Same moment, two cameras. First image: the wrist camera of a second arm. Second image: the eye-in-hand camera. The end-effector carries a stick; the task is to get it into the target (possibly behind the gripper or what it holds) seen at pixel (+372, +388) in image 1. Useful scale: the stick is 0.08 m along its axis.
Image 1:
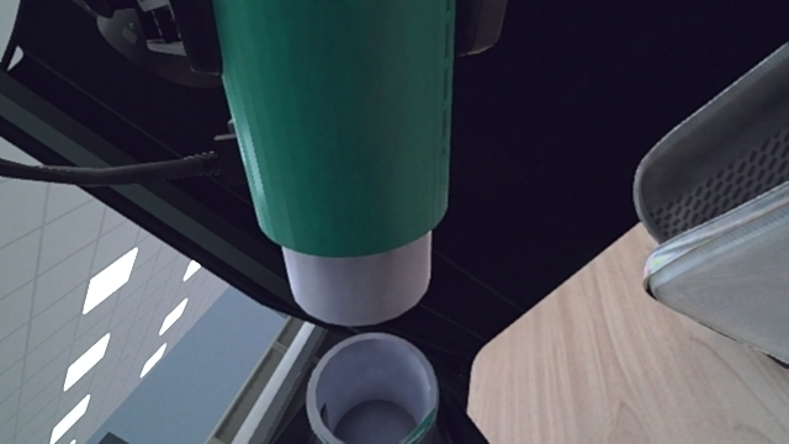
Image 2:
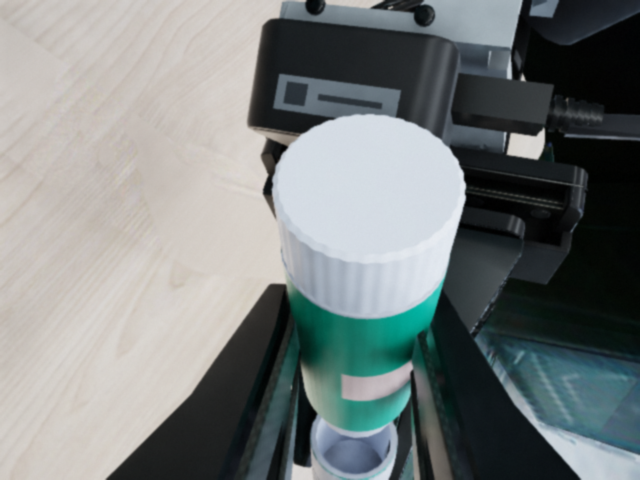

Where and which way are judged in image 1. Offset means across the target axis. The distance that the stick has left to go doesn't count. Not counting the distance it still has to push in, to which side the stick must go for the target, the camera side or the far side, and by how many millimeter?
To the camera side, 3 mm.
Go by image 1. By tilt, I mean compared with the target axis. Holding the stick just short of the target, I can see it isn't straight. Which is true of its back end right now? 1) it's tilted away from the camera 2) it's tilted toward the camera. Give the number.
1
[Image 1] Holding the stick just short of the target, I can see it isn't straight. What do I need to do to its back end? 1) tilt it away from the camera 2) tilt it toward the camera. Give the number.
2
